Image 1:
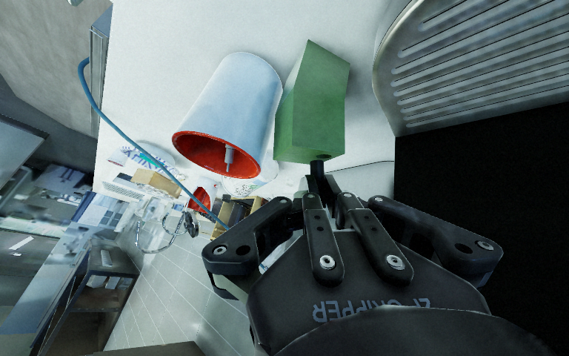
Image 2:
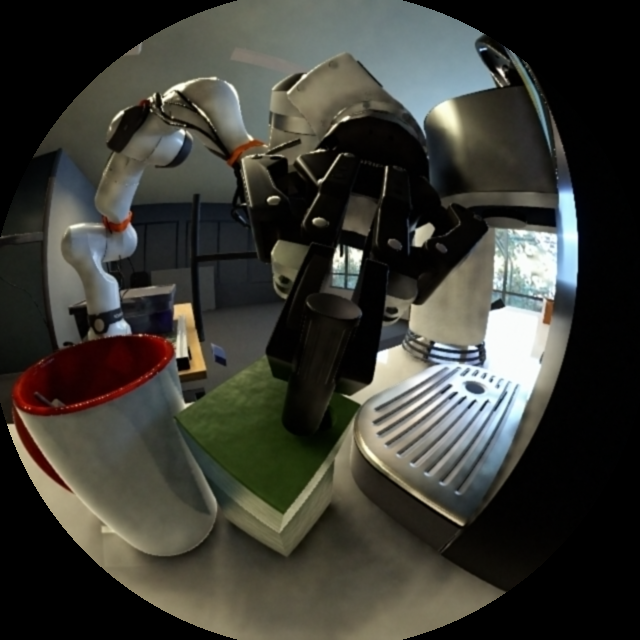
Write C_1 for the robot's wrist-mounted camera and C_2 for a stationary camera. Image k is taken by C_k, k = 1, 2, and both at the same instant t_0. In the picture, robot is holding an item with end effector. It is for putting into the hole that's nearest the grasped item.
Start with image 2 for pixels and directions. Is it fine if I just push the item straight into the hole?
Not yet. Swing the item's tail end 3° left, pivoting on its leading end. Move the item 5.2 mm right and 6.3 mm to the far side. Then push it straight in.
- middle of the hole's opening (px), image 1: (323, 156)
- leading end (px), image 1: (316, 161)
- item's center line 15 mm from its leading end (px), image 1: (317, 177)
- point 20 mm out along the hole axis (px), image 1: (323, 178)
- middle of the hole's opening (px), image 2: (317, 415)
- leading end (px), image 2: (300, 420)
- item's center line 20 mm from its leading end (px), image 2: (313, 378)
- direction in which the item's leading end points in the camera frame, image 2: [-0.22, 0.85, 0.48]
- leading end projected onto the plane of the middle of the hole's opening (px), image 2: (299, 425)
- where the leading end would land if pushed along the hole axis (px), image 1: (316, 158)
